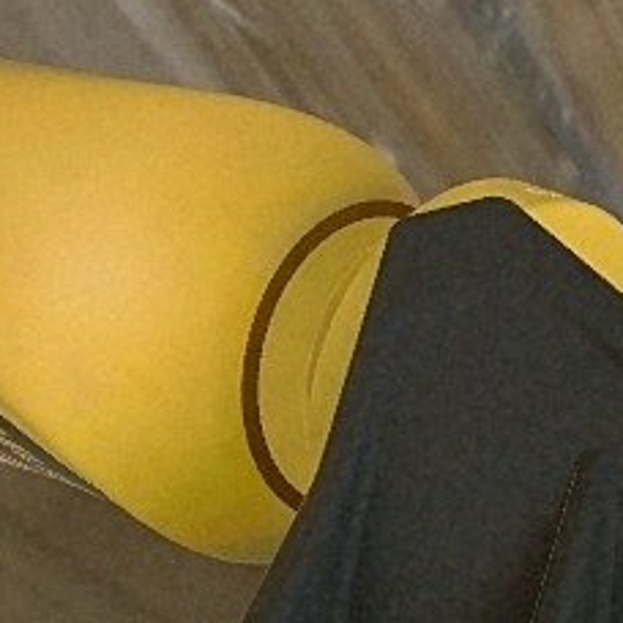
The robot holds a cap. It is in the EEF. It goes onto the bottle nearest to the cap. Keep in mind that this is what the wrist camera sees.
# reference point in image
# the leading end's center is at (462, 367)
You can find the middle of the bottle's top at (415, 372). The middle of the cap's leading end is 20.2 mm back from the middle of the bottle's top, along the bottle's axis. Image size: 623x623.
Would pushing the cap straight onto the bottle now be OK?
No. Tilt the cap's back end 9 deg toward the top of the picture, pivoting on its leading end. Move the cap 2 mm toward the bottom of the picture and 16 mm further from the camera. Then push it straight on.
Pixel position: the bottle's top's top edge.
(451, 226)
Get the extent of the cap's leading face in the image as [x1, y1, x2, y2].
[306, 177, 591, 552]
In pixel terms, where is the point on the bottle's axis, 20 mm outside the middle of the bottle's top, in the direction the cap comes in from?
(545, 404)
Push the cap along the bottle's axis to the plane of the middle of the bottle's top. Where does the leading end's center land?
(326, 334)
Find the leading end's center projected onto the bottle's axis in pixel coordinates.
(547, 405)
